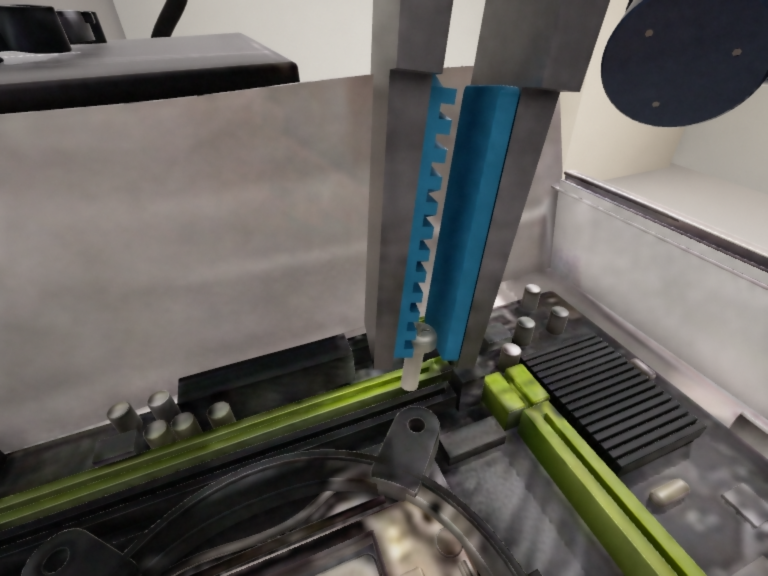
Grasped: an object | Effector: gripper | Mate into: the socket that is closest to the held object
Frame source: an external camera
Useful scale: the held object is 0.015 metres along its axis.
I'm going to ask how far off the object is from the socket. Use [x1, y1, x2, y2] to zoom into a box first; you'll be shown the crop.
[310, 280, 500, 470]
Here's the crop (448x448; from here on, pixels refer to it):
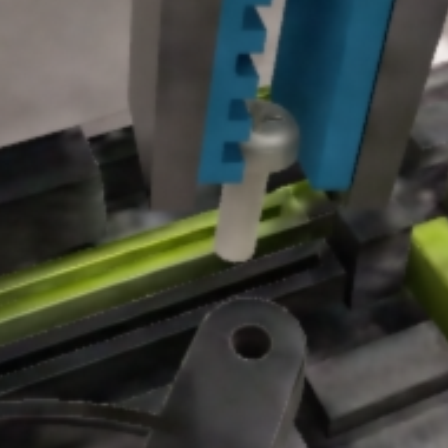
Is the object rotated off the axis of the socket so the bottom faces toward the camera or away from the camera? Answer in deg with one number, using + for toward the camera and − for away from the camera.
10.2
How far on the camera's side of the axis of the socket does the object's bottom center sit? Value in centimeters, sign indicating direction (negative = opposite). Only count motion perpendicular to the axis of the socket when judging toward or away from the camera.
0.19
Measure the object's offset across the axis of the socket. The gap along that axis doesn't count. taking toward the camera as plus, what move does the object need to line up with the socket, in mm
-1.9 mm
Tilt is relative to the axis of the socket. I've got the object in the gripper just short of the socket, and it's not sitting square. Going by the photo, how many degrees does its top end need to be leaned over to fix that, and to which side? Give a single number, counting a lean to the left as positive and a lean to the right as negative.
6.9°
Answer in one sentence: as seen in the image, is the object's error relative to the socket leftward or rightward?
Its error is leftward.
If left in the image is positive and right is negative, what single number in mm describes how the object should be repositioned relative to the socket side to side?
-2.1 mm
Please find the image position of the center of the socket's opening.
(251, 341)
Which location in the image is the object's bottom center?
(233, 251)
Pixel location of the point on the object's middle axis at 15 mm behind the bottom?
(256, 119)
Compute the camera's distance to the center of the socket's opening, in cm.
10.5 cm
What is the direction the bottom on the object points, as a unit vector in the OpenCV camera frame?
[-0.11, 0.89, 0.45]
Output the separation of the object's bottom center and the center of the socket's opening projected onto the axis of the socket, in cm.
1.72 cm
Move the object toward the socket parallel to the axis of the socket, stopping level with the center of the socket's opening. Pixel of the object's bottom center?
(231, 356)
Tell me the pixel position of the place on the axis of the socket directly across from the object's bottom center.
(255, 236)
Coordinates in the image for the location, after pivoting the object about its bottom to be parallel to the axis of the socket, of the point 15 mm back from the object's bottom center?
(234, 136)
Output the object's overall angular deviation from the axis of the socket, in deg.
12.3°
